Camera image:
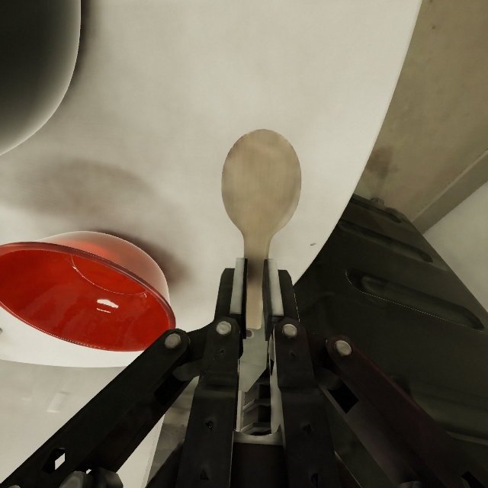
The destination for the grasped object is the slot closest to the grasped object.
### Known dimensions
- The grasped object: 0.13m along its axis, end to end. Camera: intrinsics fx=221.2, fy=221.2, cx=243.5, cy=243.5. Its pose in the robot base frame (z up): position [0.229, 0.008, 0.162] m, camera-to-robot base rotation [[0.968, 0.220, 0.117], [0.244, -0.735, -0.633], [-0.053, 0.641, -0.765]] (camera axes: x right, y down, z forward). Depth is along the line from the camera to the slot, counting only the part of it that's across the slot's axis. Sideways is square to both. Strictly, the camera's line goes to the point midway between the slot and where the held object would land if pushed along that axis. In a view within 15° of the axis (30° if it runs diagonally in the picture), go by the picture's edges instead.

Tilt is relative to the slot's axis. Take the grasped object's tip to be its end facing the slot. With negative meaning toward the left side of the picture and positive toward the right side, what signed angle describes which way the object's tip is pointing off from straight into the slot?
+13°
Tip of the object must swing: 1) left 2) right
1
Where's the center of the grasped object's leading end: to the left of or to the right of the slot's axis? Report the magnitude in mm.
Right, 3 mm
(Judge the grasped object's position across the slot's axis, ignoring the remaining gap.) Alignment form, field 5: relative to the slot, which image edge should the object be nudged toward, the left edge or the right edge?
Left edge
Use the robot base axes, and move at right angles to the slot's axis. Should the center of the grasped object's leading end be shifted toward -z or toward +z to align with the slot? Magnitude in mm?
-z, 5 mm
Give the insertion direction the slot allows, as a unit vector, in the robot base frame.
[0.00, -1.00, 0.00]
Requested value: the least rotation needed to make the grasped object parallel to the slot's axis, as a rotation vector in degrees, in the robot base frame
[1, 0, -13]
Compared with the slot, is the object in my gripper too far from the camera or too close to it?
It's too close to the camera.
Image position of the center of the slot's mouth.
[243, 332]
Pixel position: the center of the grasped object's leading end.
[251, 326]
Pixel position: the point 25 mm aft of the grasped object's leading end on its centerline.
[252, 305]
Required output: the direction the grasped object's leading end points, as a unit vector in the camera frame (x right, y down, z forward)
[-0.01, 0.77, 0.63]
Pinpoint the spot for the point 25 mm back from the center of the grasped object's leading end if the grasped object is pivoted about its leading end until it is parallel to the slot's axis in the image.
[261, 307]
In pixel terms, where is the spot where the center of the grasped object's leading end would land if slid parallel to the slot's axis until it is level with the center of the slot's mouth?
[244, 338]
